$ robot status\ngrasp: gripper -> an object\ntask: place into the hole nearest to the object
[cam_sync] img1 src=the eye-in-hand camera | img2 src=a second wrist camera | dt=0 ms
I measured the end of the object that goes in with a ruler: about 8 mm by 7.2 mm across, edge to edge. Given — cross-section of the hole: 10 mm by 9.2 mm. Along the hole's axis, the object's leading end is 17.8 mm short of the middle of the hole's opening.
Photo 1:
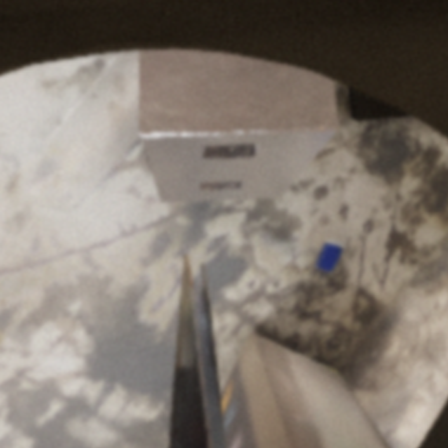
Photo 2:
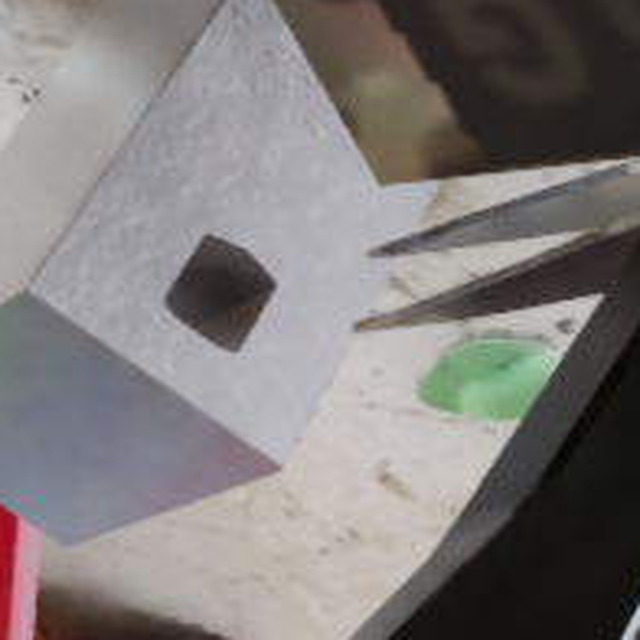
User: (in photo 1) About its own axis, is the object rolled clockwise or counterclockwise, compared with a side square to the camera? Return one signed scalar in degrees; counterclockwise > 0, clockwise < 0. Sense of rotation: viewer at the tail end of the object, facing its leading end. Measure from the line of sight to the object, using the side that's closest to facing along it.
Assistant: +21
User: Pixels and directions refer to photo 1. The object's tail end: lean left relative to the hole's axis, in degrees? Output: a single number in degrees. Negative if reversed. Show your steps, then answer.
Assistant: Leading end at x=194, y=258
30 mm back along its center line: x=198, y=441
If it were straight, that would be at x=198, y=437
The difference has a component of 0.6 px right
At about 6.41 px/mm, that's 0.6 / 6.41 = 0.1 mm
Its tail end leans asin(0.1 / 30) = 0° that way
=> 0
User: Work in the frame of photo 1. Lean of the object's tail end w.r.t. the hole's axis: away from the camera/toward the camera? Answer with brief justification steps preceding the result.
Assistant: Leading end at x=194, y=258
30 mm back along its center line: x=198, y=441
If it were straight, that would be at x=198, y=437
The difference has a component of 6.0 px toward the camera
At about 1.43 px/mm, that's 6.0 / 1.43 = 4.2 mm
Its tail end leans asin(4.2 / 30) = 8° that way, so its leading end points away from the camera
=> toward
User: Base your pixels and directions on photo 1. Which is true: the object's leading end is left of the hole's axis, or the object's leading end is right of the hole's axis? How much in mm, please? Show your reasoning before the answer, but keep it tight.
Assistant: Leading end at x=194, y=258, hole at x=230, y=152
Gap along the axis ≈ 17.8 mm
Pushed straight in, it lands at x=191, y=153
Its miss has a component of 39.1 px left
Scale that way ≈ 5.89 px/mm
Offset = 39.1 / 5.89 = 6.6 mm
=> left, 6.6 mm
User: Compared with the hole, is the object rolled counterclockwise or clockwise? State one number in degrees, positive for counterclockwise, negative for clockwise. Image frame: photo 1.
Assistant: +22
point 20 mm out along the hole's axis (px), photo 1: x=235, y=270
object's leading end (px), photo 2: x=362, y=291
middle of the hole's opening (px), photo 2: x=222, y=291
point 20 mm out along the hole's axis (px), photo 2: x=319, y=243
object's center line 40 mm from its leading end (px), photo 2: x=574, y=239
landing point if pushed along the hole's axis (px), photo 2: x=274, y=330
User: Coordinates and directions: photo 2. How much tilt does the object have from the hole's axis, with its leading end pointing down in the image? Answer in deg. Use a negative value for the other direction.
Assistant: -4
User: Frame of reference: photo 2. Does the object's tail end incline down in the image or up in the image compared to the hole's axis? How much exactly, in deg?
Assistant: down, 4 degrees
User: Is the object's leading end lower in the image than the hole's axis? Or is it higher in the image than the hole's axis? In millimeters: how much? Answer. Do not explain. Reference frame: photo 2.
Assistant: lower, 5.8 mm
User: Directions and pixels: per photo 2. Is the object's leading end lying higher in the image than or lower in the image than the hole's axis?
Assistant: lower
